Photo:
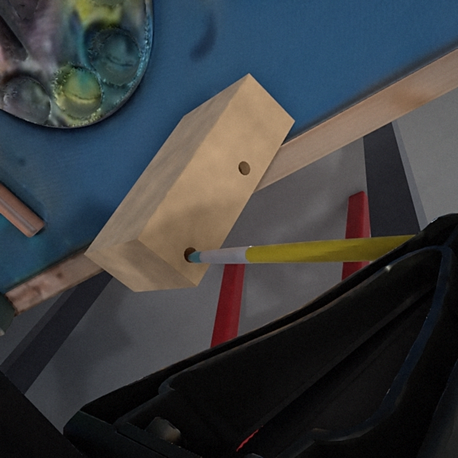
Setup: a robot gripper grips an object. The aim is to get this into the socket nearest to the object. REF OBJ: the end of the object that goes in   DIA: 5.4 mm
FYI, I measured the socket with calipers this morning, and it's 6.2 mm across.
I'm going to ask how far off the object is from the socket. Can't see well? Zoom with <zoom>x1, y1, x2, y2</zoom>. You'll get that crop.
<zoom>150, 220, 250, 320</zoom>
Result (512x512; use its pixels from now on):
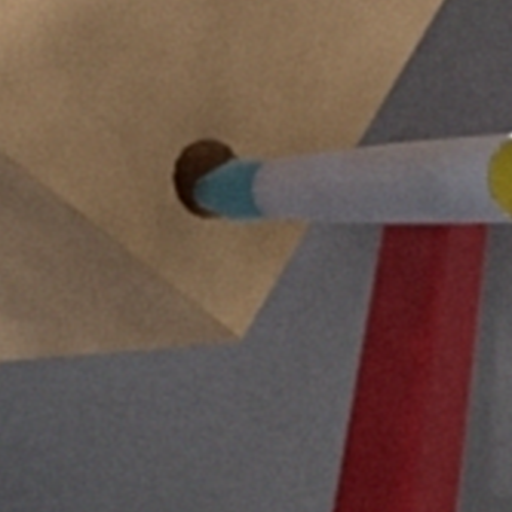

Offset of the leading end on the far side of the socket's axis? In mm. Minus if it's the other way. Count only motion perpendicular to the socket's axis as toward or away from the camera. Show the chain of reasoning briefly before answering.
Leading end at (204, 192), socket at (208, 178)
Gap along the axis ≈ 3.1 mm
Pushed straight in, it lands at (184, 195)
Its miss has a component of 27.0 px toward the camera
Scale that way ≈ 11.68 px/mm
Offset = 27.0 / 11.68 = 2.3 mm
Final answer: -2.3

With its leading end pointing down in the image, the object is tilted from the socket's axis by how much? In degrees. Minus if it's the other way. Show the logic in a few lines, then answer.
Leading end at (204, 192)
30 mm back along its center line: (408, 182)
If it were straight, that would be at (424, 153)
The difference has a component of 26.2 px down in the image
At about 15.37 px/mm, that's 26.2 / 15.37 = 1.7 mm
Its back end leans asin(1.7 / 30) = 3° that way, so its leading end points up in the image
Final answer: -3
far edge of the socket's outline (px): (244, 172)
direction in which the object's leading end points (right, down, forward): [-0.50, 0.07, 0.86]
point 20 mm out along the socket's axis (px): (346, 153)
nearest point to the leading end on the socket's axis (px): (228, 175)
